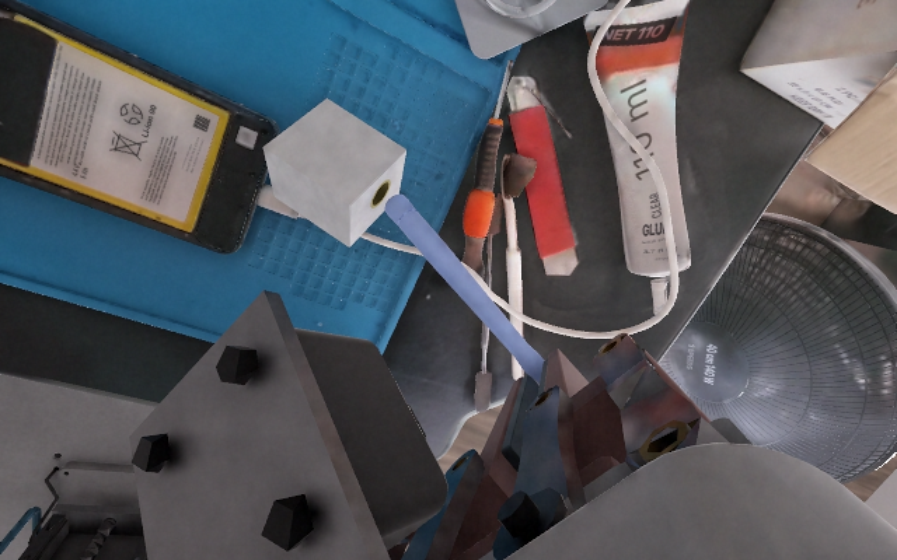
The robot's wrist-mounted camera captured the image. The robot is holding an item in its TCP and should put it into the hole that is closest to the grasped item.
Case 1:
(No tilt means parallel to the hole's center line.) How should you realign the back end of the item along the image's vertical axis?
Tilt it up

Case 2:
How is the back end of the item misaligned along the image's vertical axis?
Tilted down

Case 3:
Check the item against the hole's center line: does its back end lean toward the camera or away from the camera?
Toward

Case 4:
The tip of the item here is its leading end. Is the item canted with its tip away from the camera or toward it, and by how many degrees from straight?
Tip away from the camera, 14°
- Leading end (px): (393, 201)
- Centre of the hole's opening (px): (380, 194)
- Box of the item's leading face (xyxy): [382, 192, 403, 211]
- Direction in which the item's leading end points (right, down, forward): [-0.62, -0.73, 0.30]
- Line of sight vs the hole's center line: 72 degrees
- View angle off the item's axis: 60 degrees
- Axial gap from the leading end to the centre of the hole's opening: 6.5 mm
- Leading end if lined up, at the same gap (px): (392, 202)
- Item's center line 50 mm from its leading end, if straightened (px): (488, 264)
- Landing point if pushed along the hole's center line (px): (381, 193)
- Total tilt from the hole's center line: 20 degrees
